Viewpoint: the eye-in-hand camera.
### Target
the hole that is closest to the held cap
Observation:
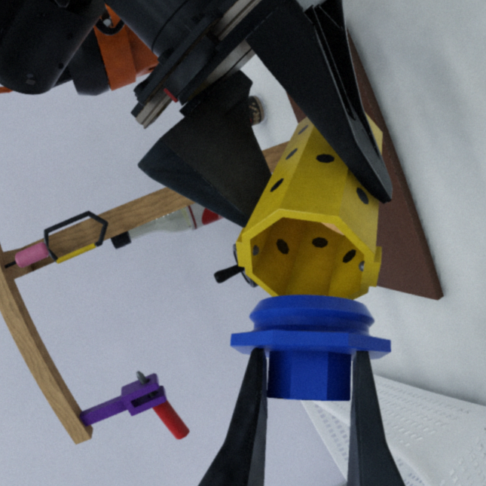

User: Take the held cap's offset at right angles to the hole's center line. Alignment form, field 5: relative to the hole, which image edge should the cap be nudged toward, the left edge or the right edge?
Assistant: Left edge
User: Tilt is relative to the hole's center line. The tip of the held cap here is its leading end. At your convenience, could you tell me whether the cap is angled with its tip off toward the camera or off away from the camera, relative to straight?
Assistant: Toward
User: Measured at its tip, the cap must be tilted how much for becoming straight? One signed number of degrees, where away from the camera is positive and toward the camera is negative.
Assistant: +27°
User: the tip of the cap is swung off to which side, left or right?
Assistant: left
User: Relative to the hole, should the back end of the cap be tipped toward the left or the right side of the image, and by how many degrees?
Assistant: Toward the left side, 11 degrees
